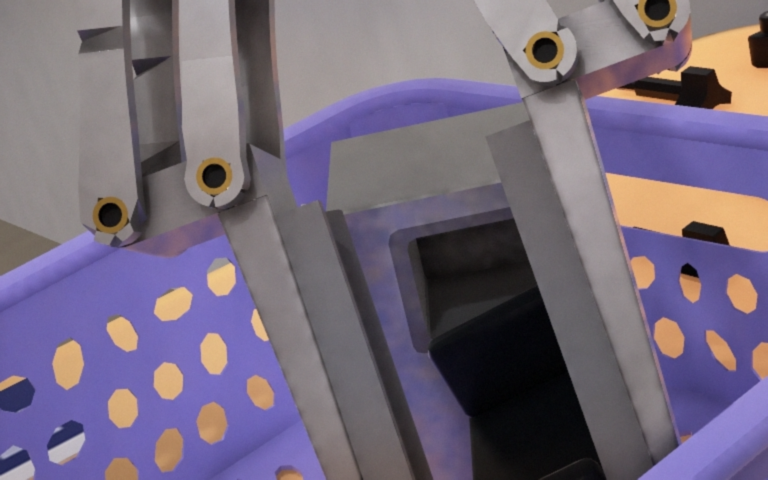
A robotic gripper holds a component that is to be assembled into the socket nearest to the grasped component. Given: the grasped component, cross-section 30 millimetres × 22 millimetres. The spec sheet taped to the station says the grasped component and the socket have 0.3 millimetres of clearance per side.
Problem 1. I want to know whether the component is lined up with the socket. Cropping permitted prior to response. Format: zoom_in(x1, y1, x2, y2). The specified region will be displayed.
zoom_in(310, 50, 740, 480)
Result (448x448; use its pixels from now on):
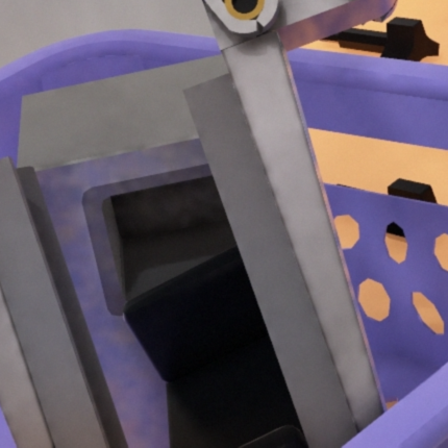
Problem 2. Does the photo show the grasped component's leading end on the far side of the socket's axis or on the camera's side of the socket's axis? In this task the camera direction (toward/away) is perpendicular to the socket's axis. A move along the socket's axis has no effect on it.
Far side
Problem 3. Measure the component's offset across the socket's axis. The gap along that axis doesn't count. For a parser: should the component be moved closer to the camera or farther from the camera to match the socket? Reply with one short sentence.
It should be moved closer to the camera.
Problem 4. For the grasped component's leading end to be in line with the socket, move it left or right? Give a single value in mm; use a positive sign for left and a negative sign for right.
2.7
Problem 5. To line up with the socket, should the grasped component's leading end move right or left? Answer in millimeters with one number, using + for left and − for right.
2.7
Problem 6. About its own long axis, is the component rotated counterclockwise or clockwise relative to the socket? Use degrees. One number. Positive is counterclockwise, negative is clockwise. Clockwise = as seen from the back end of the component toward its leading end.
17.5
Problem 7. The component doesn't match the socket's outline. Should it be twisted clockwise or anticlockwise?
clockwise
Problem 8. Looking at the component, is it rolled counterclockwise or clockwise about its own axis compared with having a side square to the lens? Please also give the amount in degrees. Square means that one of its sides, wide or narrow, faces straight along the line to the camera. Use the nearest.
22.1° counterclockwise
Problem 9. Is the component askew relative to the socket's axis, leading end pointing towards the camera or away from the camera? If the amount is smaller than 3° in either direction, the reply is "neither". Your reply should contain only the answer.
neither
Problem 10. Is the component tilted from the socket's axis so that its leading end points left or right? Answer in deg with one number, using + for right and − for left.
0.9
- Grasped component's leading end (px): [216, 311]
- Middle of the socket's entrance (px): [190, 235]
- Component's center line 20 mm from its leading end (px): [222, 361]
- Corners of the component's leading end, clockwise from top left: [119, 301], [259, 230], [313, 321], [174, 389]
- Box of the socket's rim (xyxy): [99, 165, 280, 303]
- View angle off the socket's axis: 24.9°
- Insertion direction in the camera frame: [0.00, -0.40, 0.92]
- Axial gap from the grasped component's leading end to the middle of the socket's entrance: 7.0 mm
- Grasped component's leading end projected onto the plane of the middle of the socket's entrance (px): [213, 295]
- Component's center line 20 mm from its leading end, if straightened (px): [224, 362]
